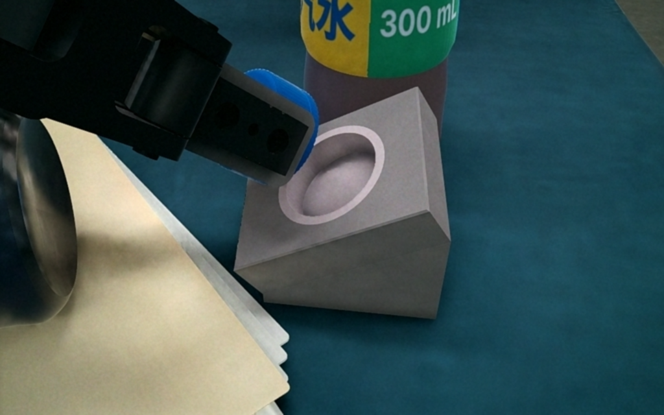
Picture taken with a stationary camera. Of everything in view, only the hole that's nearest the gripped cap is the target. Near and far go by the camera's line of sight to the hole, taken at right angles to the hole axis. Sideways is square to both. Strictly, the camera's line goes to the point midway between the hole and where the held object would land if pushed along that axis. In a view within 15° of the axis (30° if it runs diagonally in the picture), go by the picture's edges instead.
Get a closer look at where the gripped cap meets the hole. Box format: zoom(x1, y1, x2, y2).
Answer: zoom(160, 10, 420, 270)
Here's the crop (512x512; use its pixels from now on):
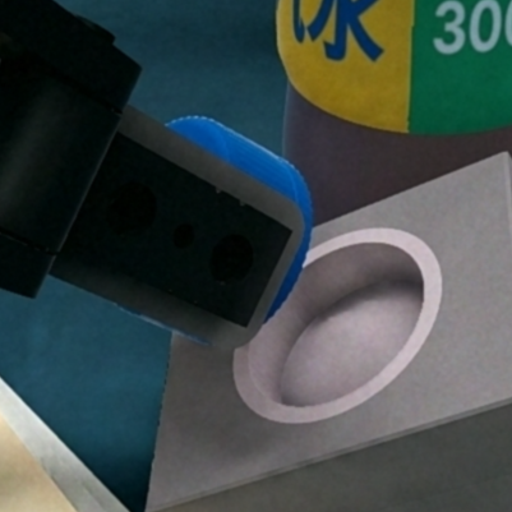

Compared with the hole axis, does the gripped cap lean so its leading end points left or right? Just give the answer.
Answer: right

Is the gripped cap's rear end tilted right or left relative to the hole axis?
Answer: left

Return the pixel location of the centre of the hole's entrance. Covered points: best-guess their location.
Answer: (333, 321)

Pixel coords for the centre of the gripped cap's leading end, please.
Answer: (239, 250)

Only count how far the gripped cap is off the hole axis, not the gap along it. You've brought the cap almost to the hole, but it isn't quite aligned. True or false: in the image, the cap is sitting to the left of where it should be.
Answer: True

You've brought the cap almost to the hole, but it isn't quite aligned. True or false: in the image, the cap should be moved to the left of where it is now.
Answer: False

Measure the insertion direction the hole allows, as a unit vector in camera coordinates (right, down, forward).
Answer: [0.49, 0.55, 0.67]

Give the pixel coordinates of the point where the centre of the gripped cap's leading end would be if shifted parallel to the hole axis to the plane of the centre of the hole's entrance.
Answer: (290, 308)

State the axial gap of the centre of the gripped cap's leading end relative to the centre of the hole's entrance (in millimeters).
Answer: 15.0 mm

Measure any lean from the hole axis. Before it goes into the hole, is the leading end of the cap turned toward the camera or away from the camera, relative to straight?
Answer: away

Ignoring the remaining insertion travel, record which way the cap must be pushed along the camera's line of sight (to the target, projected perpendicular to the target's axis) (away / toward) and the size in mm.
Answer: Toward, 9.7 mm

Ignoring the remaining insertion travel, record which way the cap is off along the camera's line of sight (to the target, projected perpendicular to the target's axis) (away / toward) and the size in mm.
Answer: Away, 9.7 mm

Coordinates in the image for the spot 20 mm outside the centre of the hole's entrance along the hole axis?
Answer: (265, 240)

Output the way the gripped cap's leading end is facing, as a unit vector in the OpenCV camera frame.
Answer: [0.65, 0.26, 0.71]
